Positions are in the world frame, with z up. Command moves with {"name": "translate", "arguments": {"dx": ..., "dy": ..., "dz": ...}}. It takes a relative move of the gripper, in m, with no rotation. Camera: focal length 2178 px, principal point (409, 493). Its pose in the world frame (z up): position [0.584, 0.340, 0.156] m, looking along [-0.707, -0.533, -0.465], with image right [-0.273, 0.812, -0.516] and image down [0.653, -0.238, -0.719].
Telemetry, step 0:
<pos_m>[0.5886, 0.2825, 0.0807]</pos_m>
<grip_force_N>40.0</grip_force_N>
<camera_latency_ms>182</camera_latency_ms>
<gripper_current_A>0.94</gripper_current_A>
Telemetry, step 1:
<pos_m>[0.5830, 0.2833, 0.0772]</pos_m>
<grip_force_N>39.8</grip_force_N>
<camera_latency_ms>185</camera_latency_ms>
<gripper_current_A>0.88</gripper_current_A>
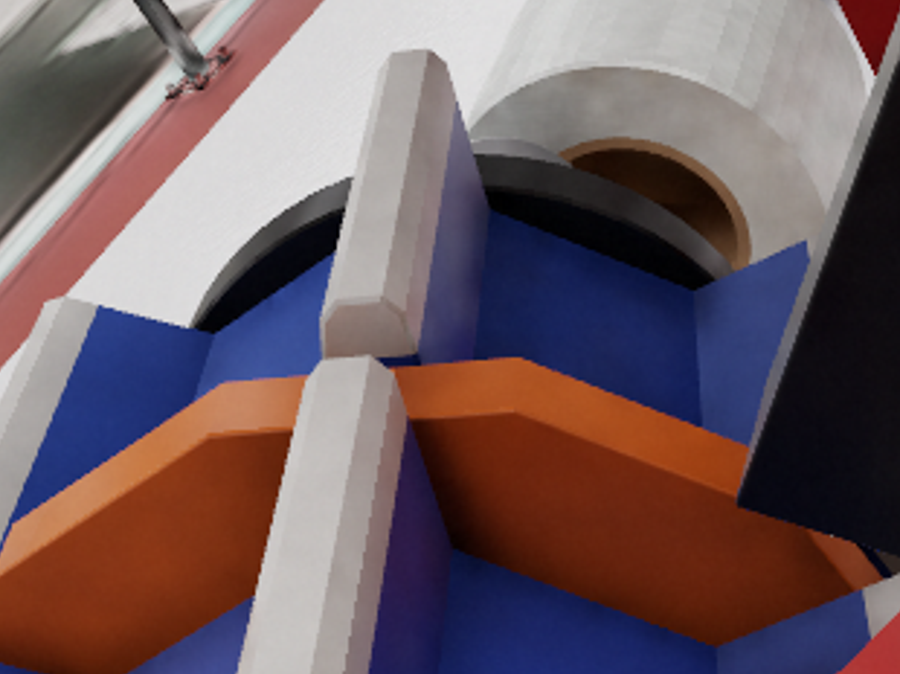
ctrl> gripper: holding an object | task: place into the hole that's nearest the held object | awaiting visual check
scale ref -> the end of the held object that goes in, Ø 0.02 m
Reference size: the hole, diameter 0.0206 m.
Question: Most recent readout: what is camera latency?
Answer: 185 ms
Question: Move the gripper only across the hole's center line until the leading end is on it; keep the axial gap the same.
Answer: {"name": "translate", "arguments": {"dx": 0.0000, "dy": 0.0087, "dz": -0.0089}}
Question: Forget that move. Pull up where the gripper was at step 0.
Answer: [0.5886, 0.2825, 0.0807]
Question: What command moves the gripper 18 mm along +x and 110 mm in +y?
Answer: {"name": "translate", "arguments": {"dx": 0.0180, "dy": 0.1100, "dz": 0.0000}}
